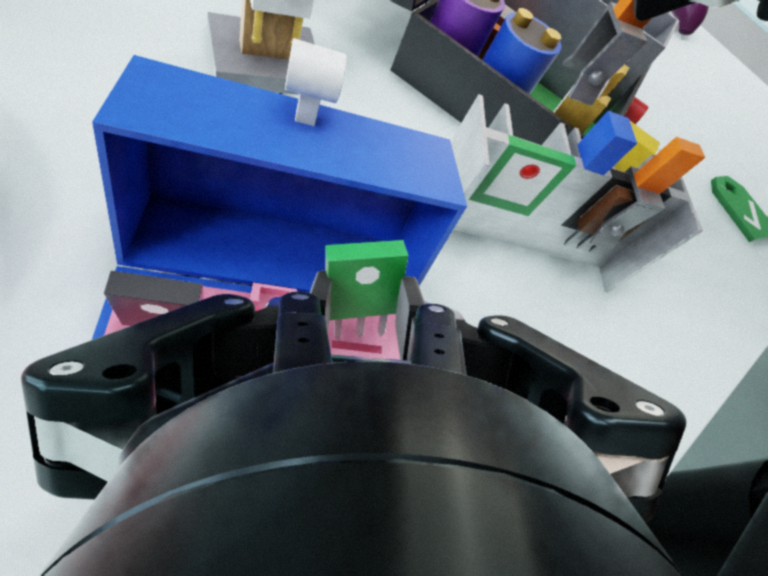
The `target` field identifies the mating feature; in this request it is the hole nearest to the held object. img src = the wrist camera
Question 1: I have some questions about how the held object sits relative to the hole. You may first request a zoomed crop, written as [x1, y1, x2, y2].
[300, 230, 460, 390]
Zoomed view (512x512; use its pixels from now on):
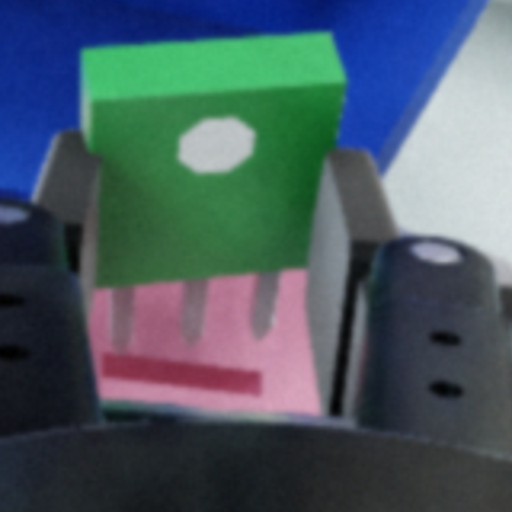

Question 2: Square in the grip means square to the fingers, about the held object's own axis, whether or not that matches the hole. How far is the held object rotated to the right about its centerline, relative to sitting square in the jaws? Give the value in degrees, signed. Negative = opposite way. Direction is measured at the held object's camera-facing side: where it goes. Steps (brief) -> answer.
Across its leading end, its midline runs from (114, 353) to (263, 337)
Square in the fingers, that would run from (113, 339) to (265, 350)
So it's rolled about 13° to the right
=> +13

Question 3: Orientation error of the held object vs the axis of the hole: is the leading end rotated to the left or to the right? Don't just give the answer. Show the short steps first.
Leading end at (189, 345)
50 mm back along its center line: (212, 89)
If it were straight, that would be at (308, 176)
The difference has a component of 90.8 px to the left
At about 8.28 px/mm, that's 90.8 / 8.28 = 11.0 mm
Its back end leans asin(11.0 / 50) = 13° that way, so its leading end points to the right
=> Right

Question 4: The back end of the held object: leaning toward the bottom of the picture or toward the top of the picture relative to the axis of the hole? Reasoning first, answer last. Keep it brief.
Leading end at (189, 345)
50 mm back along its center line: (212, 89)
If it were straight, that would be at (308, 176)
The difference has a component of 82.9 px toward the top of the picture
At about 7.27 px/mm, that's 82.9 / 7.27 = 11.4 mm
Its back end leans asin(11.4 / 50) = 13° that way, so its leading end points toward the bottom of the picture
=> Up

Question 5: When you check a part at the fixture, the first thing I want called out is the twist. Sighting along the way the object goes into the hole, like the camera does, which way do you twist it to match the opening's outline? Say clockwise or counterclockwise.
clockwise

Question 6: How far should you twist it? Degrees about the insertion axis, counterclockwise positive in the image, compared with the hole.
-9

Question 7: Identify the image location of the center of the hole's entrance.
(183, 374)

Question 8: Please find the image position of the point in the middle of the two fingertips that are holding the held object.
(208, 211)

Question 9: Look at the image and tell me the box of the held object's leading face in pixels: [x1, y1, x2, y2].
[113, 331, 265, 358]

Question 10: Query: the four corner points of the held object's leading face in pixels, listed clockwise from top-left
(113, 347), (262, 331), (265, 342), (115, 358)

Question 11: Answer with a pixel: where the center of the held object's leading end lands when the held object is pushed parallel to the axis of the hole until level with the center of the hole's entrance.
(169, 373)

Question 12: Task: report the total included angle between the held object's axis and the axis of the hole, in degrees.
18
